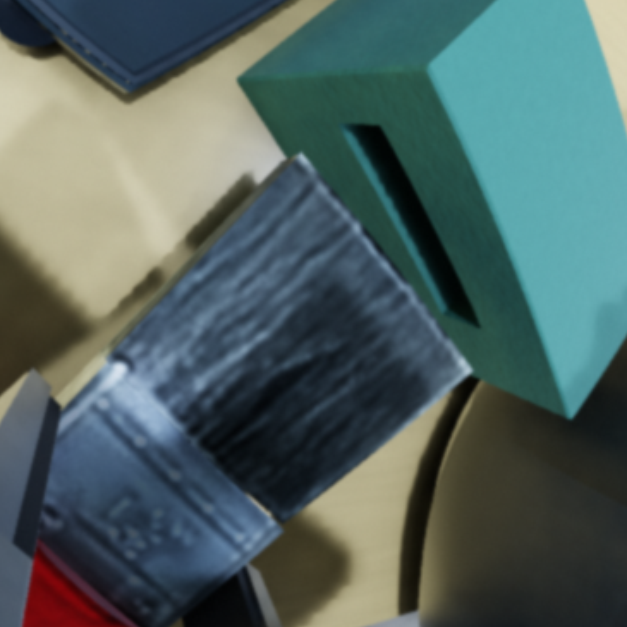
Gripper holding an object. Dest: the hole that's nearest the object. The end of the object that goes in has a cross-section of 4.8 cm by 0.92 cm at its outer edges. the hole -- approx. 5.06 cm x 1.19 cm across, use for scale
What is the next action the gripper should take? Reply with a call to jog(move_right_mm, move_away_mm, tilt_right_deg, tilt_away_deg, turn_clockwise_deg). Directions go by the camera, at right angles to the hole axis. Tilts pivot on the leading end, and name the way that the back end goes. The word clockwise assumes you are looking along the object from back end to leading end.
jog(0.4, 9.7, 1, -1, 18)
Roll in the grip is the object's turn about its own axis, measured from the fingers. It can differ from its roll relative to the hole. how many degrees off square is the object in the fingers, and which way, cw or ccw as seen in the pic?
4° ccw
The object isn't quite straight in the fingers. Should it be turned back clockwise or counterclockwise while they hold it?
It should be turned back clockwise, 4 degrees.
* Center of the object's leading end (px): (383, 267)
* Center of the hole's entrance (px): (417, 233)
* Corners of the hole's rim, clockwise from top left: (336, 123), (380, 125), (482, 329), (442, 314)
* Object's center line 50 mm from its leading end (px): (160, 485)
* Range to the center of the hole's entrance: 12.0 cm
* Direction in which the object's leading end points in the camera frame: [0.72, -0.66, 0.23]
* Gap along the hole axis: 13.7 mm
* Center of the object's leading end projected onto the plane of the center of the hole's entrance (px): (432, 214)
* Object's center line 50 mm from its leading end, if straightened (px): (163, 488)
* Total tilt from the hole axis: 1°
